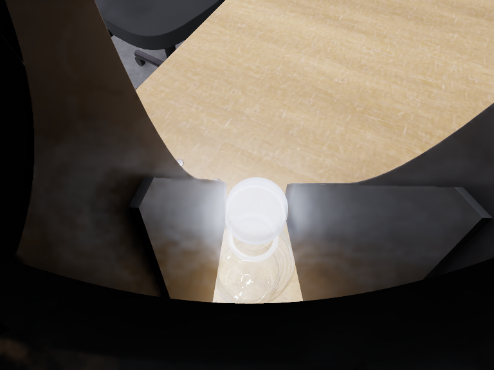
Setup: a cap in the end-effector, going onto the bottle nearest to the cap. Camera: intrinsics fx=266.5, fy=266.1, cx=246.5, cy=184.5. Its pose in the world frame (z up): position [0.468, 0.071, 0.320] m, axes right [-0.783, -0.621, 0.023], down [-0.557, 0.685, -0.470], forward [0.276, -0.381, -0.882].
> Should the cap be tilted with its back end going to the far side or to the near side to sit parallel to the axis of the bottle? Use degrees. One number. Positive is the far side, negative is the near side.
7
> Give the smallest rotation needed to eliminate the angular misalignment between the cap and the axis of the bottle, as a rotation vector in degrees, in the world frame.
[5, 5, 0]
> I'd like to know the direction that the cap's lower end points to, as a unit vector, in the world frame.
[0.09, -0.09, -0.99]
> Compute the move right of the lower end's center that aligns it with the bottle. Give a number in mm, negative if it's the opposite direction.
0.5
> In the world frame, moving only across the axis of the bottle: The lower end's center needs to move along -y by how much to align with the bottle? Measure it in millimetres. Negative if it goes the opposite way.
0.7
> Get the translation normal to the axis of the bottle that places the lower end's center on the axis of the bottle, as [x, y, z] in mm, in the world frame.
[-0.1, -0.7, 0.0]
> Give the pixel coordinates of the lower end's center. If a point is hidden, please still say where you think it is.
(255, 213)
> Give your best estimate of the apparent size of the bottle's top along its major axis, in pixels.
52
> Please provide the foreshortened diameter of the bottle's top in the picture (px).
50
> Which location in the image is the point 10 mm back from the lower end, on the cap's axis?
(256, 207)
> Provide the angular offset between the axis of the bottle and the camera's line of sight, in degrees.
18
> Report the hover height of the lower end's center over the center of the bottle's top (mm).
34.0
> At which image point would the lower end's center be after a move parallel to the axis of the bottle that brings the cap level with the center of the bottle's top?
(252, 236)
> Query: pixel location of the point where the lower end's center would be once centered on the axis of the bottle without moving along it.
(256, 212)
